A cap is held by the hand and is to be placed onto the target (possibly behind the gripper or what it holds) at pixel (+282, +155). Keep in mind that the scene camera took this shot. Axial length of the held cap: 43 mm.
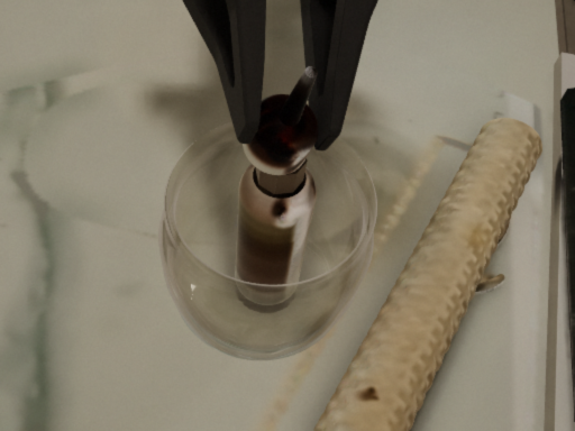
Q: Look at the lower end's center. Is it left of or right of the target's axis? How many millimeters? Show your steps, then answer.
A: Lower end at (274, 146), target at (282, 155)
Gap along the axis ≈ 4.4 mm
Pushed straight on, it lands at (273, 155)
Its miss has a component of 9.0 px left
Scale that way ≈ 3.2 px/mm
Offset = 9.0 / 3.2 = 2.8 mm
Answer: Left, 2.8 mm
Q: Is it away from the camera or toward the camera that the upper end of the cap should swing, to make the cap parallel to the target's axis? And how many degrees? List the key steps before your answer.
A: If it were straight, the cap would be seen about 39° from end-on
It's seen about 29° from end-on
Its upper end leans 39 - 29 = 10° toward the camera, so its lower end points away from the camera
Answer: Away, 10 deg
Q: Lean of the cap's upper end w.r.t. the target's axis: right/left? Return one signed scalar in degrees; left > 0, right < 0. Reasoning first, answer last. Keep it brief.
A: Lower end at (274, 146)
30 mm back along its center line: (299, 96)
If it were straight, that would be at (283, 77)
The difference has a component of 18.1 px right
At about 3.72 px/mm, that's 18.1 / 3.72 = 4.9 mm
Its upper end leans asin(4.9 / 30) = 9° that way, so its lower end points left
Answer: -9
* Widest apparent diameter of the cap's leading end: 66 px
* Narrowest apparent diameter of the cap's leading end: 57 px
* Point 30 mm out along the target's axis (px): (292, 89)
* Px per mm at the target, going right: 3.2
